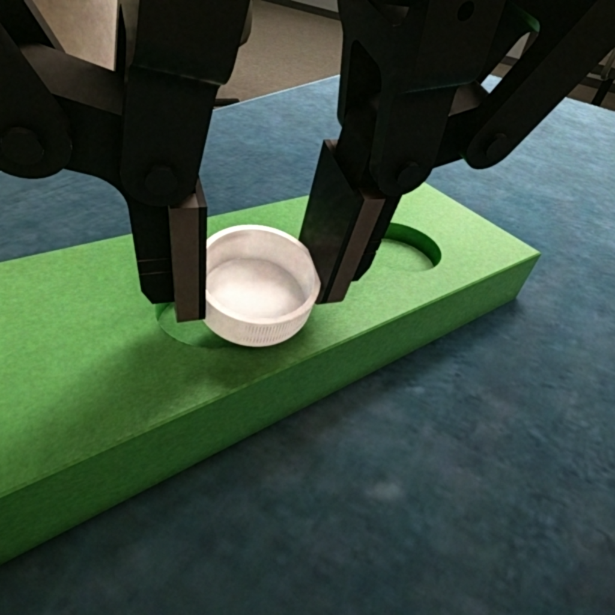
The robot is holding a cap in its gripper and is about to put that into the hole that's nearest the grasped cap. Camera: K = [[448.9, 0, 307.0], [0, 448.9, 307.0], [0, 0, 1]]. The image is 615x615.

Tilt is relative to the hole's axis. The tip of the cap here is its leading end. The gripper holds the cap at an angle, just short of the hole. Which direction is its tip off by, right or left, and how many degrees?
Left, 3 degrees
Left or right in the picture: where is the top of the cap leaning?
Right
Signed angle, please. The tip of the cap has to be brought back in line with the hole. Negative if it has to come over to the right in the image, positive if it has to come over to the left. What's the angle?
-3°
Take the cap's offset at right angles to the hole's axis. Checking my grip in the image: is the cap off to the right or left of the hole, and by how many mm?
Right, 10.6 mm
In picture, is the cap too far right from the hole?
Yes
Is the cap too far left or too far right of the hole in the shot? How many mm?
Right, 10.6 mm
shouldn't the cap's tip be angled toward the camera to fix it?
yes
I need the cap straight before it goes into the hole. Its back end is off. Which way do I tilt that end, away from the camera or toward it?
Away from the camera.
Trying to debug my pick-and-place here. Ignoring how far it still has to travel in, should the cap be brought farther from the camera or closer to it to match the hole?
Farther
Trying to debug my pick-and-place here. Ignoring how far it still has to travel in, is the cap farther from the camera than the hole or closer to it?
Closer
